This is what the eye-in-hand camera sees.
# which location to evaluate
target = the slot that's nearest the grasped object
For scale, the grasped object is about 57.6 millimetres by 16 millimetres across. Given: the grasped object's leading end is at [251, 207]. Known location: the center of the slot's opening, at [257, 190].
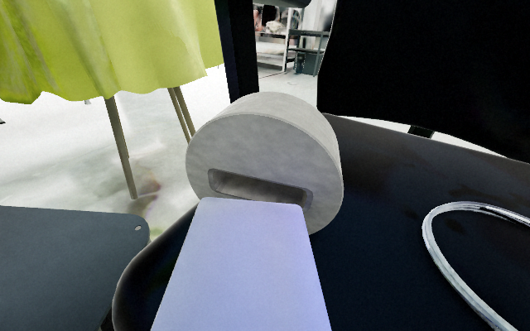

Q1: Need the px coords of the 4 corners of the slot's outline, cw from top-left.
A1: [211, 169], [308, 190], [302, 211], [214, 191]
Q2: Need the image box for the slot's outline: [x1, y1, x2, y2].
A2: [211, 169, 308, 211]
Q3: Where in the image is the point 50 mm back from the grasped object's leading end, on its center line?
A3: [245, 312]
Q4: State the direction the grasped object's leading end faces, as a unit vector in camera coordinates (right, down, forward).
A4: [-0.02, -0.56, 0.83]
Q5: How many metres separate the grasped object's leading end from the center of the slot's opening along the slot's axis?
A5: 0.0128 m
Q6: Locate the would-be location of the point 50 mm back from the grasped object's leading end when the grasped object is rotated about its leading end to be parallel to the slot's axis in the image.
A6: [209, 308]
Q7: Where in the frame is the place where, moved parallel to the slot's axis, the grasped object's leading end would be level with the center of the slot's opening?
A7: [257, 192]
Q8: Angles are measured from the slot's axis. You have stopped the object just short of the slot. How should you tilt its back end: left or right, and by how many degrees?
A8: Left, 14°
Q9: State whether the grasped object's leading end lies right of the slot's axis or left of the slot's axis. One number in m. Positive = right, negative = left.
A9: +0.0006
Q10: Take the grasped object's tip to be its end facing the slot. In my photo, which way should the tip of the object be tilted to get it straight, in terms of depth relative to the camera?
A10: Toward the camera
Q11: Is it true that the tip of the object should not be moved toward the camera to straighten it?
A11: No
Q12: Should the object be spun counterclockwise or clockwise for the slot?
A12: Counterclockwise
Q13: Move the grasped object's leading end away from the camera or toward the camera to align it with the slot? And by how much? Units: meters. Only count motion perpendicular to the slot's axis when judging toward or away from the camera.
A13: toward, 0.0015 m
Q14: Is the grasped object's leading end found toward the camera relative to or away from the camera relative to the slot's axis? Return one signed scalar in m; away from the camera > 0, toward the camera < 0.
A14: +0.0015
